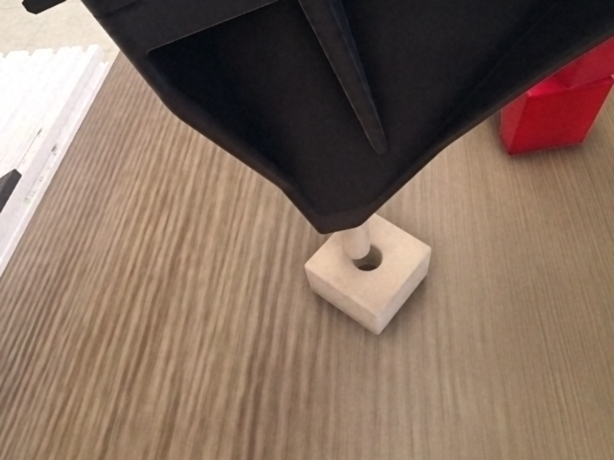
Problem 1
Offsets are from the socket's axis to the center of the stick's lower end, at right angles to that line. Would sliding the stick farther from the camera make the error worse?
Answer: Yes
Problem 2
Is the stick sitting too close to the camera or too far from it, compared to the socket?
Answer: Too far
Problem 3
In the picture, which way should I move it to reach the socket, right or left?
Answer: right
